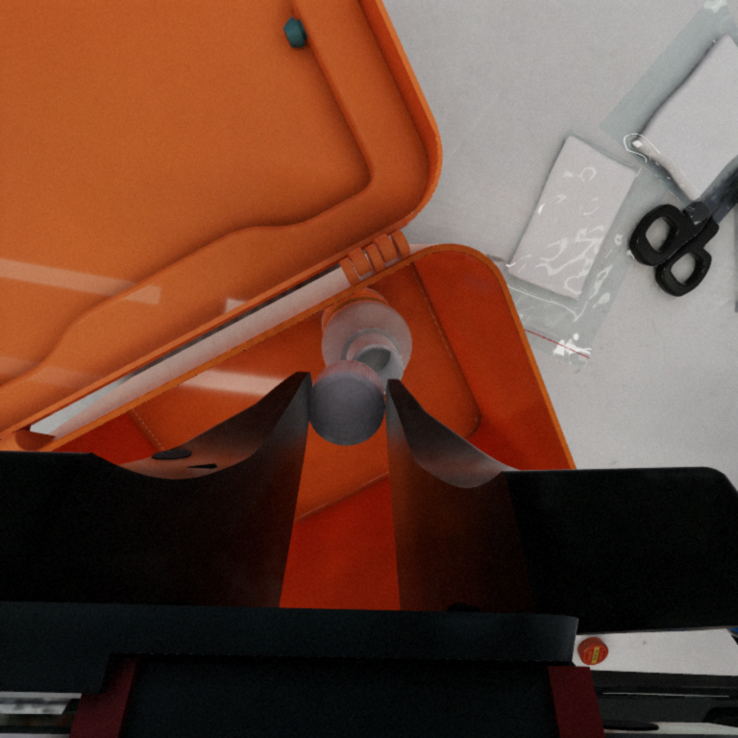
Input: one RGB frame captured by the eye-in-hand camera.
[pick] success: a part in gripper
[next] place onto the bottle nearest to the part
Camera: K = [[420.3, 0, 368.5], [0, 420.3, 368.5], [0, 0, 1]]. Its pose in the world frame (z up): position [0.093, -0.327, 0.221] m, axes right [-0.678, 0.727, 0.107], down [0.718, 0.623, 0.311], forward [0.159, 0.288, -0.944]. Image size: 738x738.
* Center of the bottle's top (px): (376, 370)
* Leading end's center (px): (348, 395)
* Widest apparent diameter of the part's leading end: 72 px
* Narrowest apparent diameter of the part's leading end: 69 px
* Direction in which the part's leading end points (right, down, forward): [-0.01, -0.19, 0.98]
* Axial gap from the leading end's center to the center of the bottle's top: 10.5 mm
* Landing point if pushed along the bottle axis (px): (346, 385)
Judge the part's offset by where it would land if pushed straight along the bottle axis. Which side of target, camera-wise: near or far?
Far.
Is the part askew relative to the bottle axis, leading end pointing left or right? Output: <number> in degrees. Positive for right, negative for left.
3.9
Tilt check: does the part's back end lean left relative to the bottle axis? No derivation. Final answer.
Yes
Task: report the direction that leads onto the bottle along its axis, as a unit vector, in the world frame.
[0.00, 0.00, -1.00]
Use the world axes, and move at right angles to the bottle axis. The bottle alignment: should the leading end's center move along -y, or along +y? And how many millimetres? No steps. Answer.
+y, 4.9 mm
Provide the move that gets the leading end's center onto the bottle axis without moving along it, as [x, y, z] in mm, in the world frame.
[-13.2, 4.9, 0.0]
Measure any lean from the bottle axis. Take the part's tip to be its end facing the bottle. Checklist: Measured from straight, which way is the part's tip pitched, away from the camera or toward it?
The tip is pitched 8.3° away from the camera.
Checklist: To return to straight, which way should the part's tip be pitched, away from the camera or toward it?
The tip should be pitched 8.3° toward the camera.
